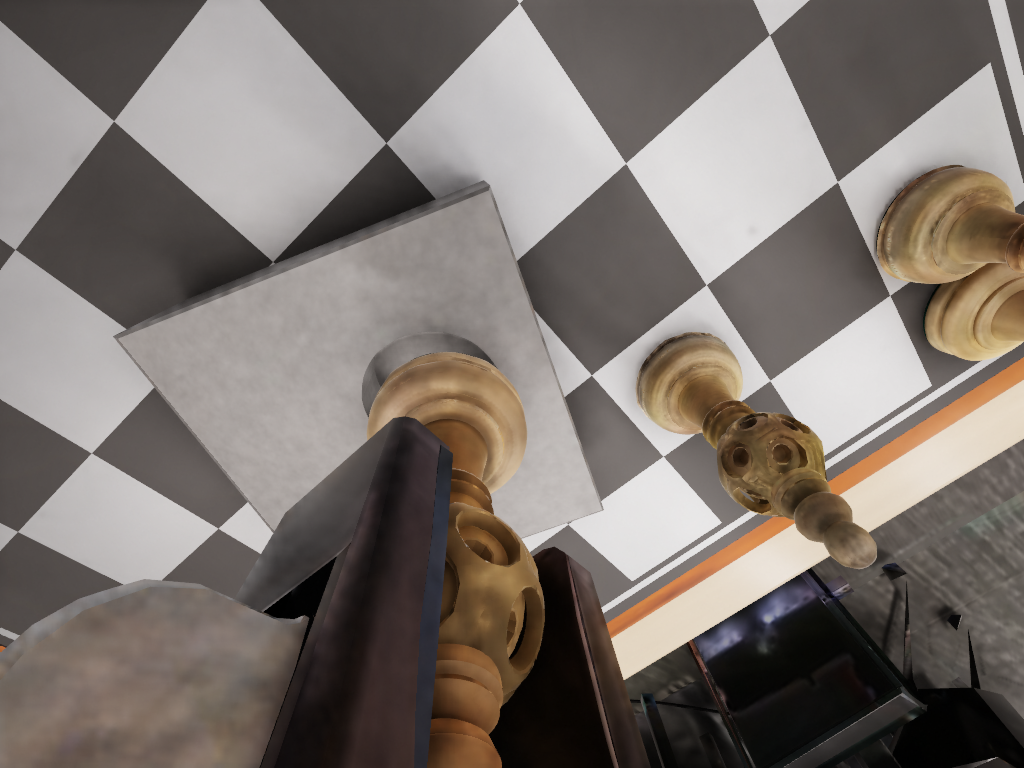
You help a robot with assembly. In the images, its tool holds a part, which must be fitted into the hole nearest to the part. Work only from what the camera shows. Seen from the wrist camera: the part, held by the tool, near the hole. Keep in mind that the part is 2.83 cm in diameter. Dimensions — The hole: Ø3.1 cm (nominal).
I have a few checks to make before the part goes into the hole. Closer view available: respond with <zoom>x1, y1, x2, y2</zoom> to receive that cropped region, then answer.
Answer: <zoom>220, 170, 570, 520</zoom>
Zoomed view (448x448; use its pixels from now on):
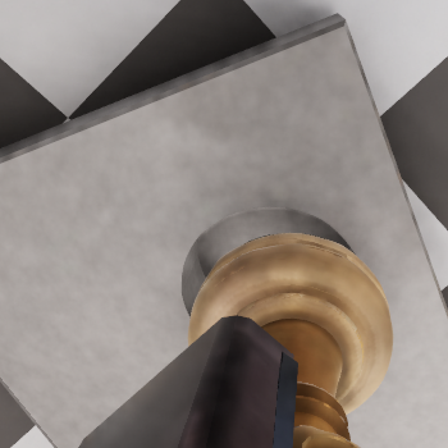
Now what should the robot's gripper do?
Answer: Shift the part 3.3 mm left and 3.2 mm away from the camera. Then guide it straight in.
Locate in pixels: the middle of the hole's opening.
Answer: (274, 291)
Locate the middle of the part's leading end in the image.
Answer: (293, 317)
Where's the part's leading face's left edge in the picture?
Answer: (196, 310)
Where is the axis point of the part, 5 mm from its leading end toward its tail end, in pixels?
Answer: (292, 333)
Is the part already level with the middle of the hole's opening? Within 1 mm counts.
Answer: no
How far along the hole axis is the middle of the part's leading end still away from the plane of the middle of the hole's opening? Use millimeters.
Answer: 14.3 mm
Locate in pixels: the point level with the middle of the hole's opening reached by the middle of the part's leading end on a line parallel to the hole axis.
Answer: (295, 275)
